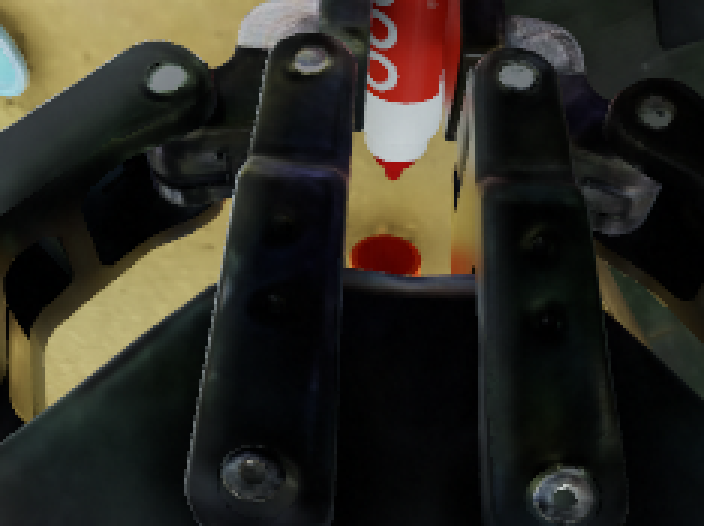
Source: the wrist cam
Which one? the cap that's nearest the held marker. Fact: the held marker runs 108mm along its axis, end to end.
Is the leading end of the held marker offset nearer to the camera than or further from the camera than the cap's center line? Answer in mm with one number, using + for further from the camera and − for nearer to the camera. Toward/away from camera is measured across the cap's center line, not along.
-4.0

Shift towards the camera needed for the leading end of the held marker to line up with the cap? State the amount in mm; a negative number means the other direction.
-4.0
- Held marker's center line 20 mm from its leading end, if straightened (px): (399, 97)
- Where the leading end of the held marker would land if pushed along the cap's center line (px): (386, 268)
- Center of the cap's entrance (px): (386, 257)
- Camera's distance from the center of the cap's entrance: 19.8 cm
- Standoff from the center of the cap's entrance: 27.7 mm
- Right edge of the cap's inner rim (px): (415, 259)

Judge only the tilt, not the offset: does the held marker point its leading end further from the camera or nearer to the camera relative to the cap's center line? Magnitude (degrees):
Further, 7°

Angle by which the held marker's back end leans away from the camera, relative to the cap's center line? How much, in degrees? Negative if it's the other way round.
-7
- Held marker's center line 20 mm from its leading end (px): (400, 104)

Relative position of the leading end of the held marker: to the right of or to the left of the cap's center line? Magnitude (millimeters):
Right, 0.3 mm
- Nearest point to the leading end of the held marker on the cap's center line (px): (392, 164)
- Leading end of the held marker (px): (393, 175)
